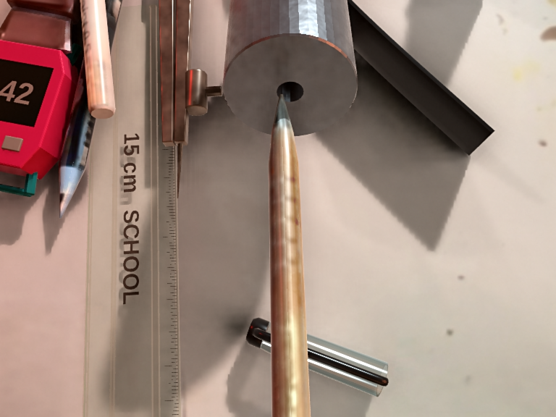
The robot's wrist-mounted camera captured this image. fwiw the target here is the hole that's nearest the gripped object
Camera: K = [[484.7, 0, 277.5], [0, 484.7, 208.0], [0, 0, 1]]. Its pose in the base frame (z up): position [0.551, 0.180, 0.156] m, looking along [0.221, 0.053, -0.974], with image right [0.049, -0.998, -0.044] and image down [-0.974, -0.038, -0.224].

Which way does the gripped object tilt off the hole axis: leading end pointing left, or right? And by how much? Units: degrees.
Left, 1°
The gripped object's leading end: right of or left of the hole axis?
Left
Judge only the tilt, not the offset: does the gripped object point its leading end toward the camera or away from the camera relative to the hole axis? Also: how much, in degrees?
Toward, 7°
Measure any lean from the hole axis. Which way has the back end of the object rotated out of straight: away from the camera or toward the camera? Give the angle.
Away from the camera, 7°
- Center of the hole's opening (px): (290, 91)
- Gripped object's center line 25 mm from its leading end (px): (283, 176)
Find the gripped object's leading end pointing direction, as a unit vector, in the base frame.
[0.97, 0.08, -0.24]
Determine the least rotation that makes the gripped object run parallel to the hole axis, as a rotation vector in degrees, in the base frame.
[-1, 7, -1]
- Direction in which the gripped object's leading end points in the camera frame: [-0.02, -0.89, 0.45]
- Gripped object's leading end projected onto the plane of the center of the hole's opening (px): (281, 90)
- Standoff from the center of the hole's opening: 2 mm
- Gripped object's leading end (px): (281, 95)
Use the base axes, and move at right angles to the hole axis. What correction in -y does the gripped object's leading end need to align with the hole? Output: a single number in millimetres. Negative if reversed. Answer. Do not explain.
2
